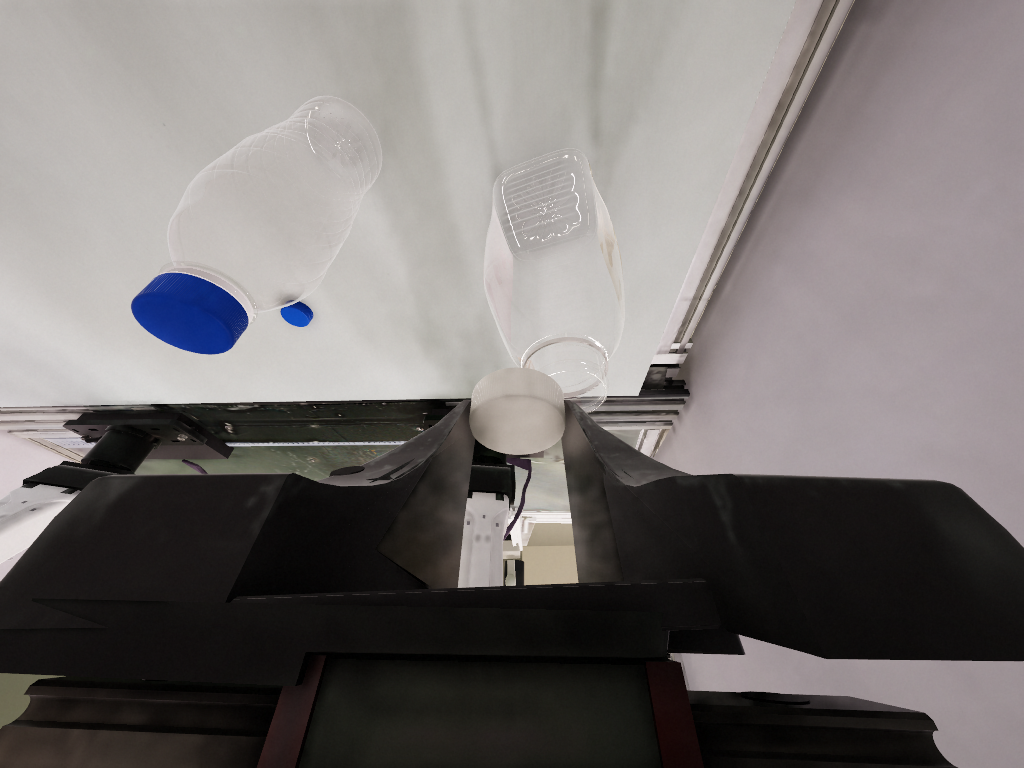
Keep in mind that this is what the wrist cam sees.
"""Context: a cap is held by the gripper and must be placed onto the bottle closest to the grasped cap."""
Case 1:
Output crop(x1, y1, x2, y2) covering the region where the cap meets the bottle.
crop(400, 220, 670, 490)
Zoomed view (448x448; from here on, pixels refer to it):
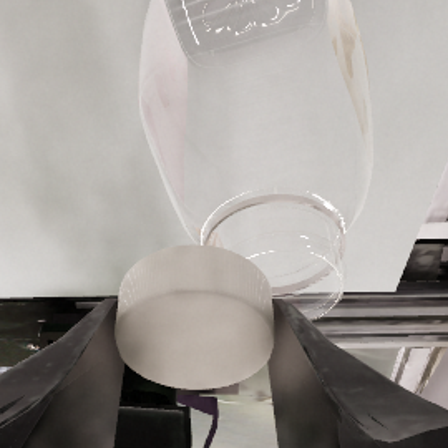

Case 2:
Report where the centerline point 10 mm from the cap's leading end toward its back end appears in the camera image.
[194, 328]

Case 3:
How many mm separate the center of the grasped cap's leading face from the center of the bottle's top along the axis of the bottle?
2.9 mm

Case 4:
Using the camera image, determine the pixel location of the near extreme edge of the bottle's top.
[279, 248]

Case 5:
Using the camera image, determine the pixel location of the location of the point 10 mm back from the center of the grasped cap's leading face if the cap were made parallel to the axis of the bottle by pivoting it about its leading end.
[195, 331]

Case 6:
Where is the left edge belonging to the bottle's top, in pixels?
[211, 296]

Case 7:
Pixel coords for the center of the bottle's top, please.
[277, 292]

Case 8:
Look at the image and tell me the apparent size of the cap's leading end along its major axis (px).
153

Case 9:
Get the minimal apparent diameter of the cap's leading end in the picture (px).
104

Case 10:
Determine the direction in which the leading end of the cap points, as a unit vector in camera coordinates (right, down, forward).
[0.03, -0.70, 0.71]

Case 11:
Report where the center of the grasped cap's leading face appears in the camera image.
[195, 301]

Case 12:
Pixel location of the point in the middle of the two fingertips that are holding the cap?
[194, 298]

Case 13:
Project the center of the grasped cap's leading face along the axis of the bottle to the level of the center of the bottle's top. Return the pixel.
[195, 292]

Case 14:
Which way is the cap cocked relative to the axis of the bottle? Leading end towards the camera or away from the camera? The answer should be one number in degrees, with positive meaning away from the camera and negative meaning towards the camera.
6

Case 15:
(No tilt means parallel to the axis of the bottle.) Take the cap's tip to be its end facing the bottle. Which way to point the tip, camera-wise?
Toward the camera.

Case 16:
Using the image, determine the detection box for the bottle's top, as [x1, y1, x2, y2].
[211, 249, 345, 329]

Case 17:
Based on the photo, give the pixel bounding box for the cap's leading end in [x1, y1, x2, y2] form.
[119, 244, 272, 348]
